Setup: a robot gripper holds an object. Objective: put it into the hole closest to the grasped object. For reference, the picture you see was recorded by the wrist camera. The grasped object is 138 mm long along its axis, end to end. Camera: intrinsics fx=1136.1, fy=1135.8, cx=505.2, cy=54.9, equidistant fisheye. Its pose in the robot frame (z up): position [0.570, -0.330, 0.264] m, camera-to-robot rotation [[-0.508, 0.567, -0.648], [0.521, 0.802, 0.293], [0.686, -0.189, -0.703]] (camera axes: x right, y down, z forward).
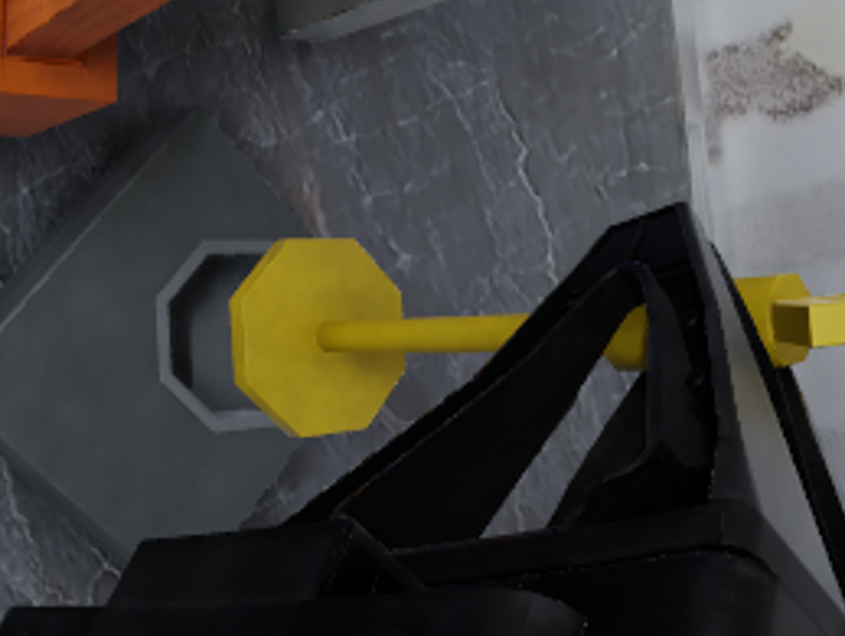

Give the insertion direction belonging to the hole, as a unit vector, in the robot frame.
[0.00, 0.00, -1.00]

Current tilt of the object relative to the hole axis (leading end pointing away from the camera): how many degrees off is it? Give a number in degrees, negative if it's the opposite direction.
-1

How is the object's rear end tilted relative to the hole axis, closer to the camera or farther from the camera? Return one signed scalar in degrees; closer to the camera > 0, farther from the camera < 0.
-1

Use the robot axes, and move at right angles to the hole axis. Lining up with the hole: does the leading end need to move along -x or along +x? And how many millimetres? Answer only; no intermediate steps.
-x, 9.8 mm

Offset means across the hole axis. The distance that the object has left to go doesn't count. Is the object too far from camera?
No

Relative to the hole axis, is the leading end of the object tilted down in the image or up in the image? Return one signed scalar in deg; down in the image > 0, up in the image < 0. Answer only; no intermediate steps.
0

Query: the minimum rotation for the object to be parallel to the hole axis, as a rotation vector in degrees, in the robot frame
[1, 1, 0]
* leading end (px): [313, 336]
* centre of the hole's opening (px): [242, 334]
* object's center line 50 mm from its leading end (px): [490, 333]
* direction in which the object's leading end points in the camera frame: [-0.70, 0.19, 0.69]
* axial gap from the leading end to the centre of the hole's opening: 51.1 mm
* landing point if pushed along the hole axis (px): [192, 333]
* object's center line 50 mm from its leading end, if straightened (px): [485, 336]
